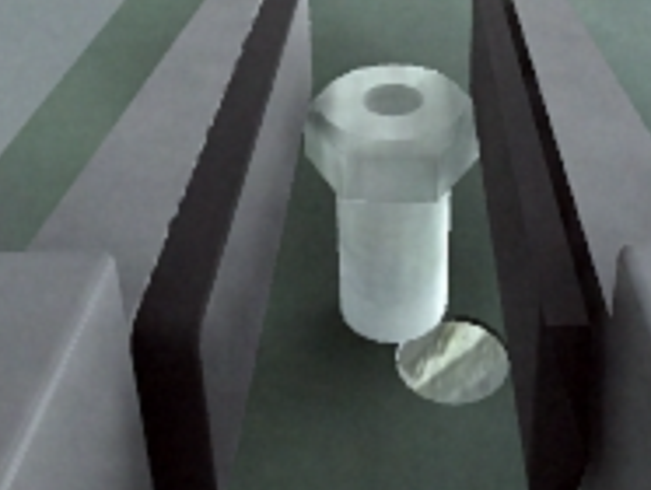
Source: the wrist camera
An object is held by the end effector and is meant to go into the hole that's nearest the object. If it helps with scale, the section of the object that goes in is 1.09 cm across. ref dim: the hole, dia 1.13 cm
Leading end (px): (393, 306)
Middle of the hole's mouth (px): (453, 357)
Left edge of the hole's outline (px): (396, 357)
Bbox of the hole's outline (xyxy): [396, 314, 509, 404]
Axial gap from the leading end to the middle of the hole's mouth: 1.9 mm
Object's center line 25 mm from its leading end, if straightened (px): (390, 99)
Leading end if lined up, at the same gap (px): (453, 343)
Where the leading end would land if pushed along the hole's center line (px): (393, 320)
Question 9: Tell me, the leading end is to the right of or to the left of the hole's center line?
Left
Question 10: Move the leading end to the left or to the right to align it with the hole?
Right
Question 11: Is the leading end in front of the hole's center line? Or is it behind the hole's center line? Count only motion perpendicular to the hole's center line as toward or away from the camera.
Behind
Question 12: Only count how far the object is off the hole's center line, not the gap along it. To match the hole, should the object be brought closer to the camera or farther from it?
Closer
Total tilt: 1 deg
